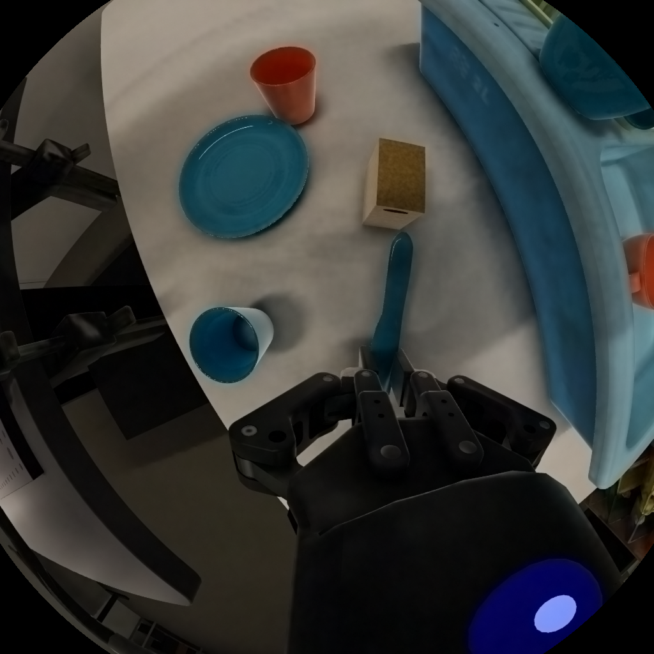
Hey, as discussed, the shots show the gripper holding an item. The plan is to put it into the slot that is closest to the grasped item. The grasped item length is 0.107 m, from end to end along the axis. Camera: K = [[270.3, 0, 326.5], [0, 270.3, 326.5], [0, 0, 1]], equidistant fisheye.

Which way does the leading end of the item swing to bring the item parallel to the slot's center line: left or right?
Left
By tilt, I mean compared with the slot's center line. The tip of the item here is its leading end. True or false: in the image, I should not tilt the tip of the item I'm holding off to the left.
False
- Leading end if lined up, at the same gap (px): (394, 229)
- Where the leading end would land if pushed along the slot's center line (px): (404, 214)
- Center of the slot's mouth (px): (395, 211)
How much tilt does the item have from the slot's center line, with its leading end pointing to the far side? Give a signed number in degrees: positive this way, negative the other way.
-11
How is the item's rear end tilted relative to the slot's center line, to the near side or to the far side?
Far side
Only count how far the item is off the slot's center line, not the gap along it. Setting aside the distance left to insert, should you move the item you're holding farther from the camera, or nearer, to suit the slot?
Nearer
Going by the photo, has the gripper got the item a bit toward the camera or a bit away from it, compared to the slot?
A bit away from the camera, 4.2 mm.
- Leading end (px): (403, 232)
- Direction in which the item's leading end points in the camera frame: [0.08, -0.94, -0.33]
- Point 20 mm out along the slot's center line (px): (393, 247)
